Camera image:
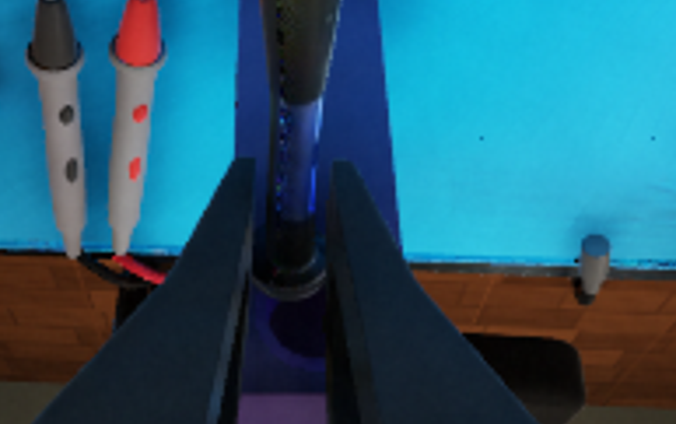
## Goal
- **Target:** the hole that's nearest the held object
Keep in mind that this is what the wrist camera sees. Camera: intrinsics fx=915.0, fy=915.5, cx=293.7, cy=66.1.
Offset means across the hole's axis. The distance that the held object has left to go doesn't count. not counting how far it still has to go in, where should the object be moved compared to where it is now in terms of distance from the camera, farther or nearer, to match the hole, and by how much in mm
nearer, 1.5 mm
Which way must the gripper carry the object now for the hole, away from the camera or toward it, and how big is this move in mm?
Toward the camera, 1.5 mm.
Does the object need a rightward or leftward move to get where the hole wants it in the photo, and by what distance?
Rightward, 5.0 mm
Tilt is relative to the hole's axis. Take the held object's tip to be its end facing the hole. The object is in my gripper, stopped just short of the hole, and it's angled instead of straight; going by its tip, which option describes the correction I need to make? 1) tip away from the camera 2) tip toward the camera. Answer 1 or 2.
1
